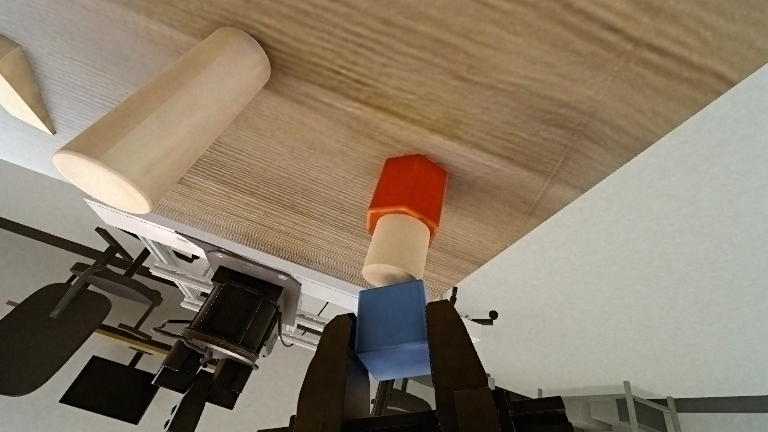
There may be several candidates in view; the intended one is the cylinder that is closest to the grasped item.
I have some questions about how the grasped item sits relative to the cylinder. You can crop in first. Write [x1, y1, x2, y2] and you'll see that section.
[320, 210, 500, 390]
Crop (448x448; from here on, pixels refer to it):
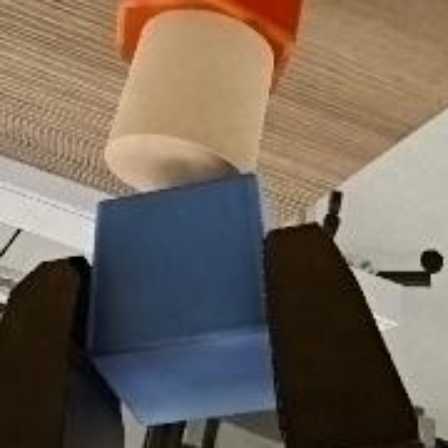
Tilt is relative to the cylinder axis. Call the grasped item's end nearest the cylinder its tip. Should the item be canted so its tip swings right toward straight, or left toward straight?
Right
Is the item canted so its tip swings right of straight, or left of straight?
Left
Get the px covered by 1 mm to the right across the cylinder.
5.2
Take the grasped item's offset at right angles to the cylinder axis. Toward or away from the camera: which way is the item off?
Away from the camera
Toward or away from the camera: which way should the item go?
Toward the camera
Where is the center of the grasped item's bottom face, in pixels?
[194, 228]
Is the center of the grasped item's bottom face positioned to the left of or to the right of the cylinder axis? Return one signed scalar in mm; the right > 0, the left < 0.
5.8
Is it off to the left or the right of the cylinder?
right
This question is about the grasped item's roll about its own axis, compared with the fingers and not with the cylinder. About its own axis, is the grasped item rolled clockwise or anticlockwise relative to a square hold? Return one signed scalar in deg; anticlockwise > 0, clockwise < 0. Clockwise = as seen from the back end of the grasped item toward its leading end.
-1
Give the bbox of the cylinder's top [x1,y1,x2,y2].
[103, 137, 250, 209]
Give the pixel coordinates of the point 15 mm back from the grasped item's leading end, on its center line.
[197, 302]
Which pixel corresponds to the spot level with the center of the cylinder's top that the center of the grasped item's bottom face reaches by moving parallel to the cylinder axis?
[203, 188]
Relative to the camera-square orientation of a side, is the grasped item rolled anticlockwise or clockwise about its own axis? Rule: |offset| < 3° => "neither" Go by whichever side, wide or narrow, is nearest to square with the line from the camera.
Anticlockwise
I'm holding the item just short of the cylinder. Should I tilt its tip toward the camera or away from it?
Toward the camera.
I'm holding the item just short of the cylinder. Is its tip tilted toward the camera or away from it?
Away from the camera.
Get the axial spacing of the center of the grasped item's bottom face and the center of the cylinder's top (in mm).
8.2 mm
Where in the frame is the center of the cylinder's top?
[175, 175]
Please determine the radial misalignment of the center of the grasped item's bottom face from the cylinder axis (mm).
6.3 mm
